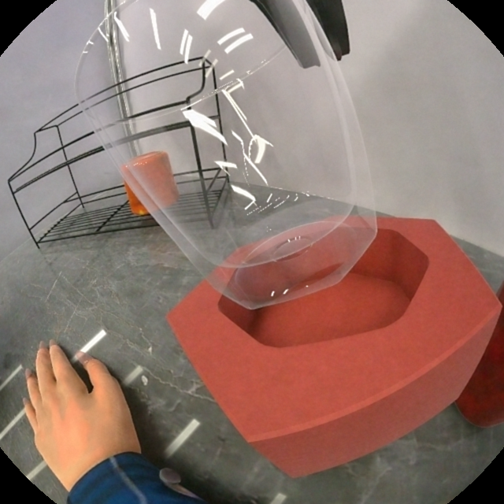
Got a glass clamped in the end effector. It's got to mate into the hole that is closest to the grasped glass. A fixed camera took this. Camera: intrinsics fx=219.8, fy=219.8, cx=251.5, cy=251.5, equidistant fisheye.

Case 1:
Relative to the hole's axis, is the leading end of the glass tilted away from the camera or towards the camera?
away
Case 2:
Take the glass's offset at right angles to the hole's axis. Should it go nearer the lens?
Yes
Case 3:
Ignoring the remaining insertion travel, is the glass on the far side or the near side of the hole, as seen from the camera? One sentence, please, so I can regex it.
It is on the far side.
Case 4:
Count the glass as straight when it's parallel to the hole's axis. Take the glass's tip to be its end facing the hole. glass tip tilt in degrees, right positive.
7
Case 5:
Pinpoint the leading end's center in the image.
(293, 252)
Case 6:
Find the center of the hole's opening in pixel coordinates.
(319, 265)
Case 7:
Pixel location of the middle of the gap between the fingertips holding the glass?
(315, 50)
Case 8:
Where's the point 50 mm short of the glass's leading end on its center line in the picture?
(235, 129)
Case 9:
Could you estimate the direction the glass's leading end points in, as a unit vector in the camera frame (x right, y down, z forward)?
[0.43, 0.83, 0.35]
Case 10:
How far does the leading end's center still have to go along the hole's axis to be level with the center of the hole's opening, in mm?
5.2 mm
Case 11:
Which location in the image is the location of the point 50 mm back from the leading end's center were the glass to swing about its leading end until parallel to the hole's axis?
(252, 123)
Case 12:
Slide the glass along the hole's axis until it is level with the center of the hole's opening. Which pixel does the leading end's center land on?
(296, 263)
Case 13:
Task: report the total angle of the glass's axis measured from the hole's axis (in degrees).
8 degrees
